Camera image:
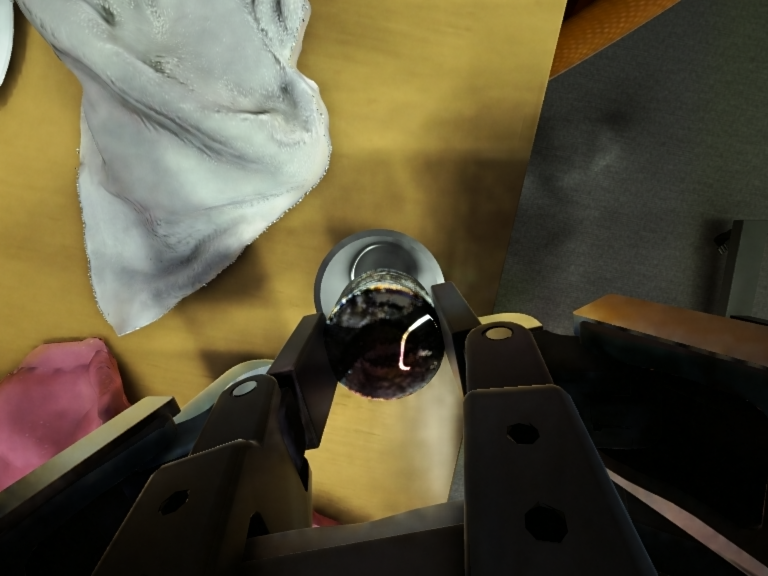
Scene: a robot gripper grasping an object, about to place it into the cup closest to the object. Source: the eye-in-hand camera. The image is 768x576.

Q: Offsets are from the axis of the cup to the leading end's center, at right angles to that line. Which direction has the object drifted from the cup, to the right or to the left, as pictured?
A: It has drifted to the right.

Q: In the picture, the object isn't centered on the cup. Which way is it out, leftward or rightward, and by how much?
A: Rightward, 2.5 mm

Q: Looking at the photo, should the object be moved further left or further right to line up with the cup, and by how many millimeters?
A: Further left, 2.5 mm

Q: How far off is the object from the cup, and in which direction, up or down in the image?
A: 4.8 mm down

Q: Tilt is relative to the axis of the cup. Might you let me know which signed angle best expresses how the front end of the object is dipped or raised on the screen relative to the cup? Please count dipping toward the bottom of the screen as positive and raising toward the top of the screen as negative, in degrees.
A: -6°

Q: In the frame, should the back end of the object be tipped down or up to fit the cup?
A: up
